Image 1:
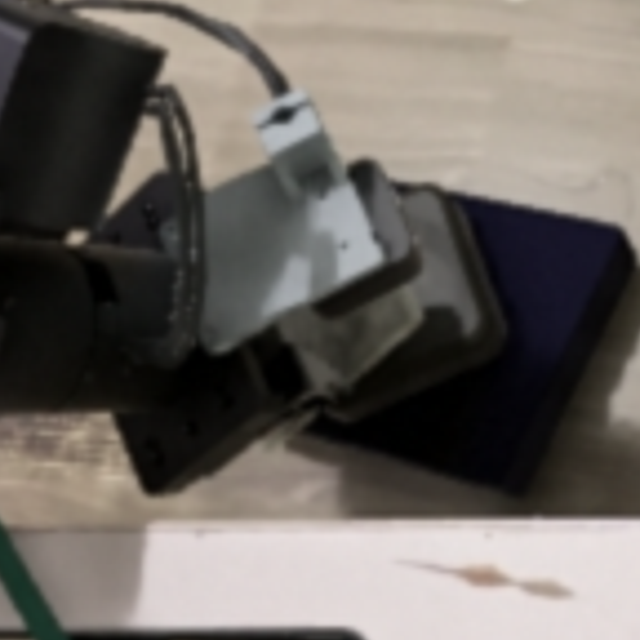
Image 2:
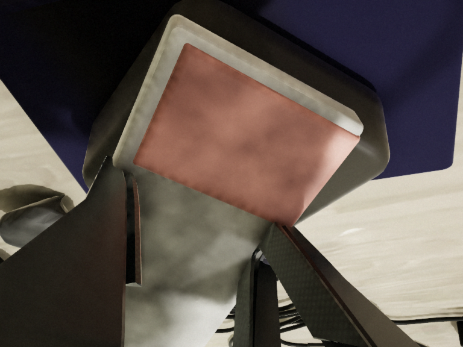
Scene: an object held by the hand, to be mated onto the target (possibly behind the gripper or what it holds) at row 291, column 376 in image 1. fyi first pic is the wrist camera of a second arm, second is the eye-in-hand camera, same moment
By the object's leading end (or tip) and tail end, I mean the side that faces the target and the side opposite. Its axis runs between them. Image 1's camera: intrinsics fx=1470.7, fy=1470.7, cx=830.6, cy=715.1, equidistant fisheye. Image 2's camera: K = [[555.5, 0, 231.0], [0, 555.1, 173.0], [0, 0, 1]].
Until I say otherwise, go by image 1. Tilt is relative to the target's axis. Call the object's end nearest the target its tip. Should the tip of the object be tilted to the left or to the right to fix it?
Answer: The tip should be tilted to the left.
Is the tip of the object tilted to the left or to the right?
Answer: The tip is tilted to the right.
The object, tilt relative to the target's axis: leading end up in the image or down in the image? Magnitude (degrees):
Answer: 12° up
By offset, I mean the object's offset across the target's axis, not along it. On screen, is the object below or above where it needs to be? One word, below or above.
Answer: below
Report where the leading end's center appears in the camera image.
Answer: (322, 336)
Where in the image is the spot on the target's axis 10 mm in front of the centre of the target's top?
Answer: (368, 285)
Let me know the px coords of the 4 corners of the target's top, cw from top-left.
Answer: (267, 253), (438, 173), (494, 333), (316, 412)
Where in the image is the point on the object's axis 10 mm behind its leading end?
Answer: (305, 336)
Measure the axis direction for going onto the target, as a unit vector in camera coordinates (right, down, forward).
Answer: [0.04, -0.01, 1.00]
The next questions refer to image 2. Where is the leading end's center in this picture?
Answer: (190, 217)
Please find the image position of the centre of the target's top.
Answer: (227, 177)
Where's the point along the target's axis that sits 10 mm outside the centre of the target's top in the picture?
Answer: (225, 201)
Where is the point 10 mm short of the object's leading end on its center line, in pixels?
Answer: (191, 241)
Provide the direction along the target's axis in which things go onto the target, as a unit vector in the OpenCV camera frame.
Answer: [0.06, -0.82, 0.57]
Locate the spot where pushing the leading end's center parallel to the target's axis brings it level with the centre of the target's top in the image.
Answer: (202, 122)
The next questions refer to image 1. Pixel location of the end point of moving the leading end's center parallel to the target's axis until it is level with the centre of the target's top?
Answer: (350, 354)
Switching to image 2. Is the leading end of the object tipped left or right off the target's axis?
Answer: left
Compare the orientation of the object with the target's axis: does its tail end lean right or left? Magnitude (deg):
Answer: 7° right
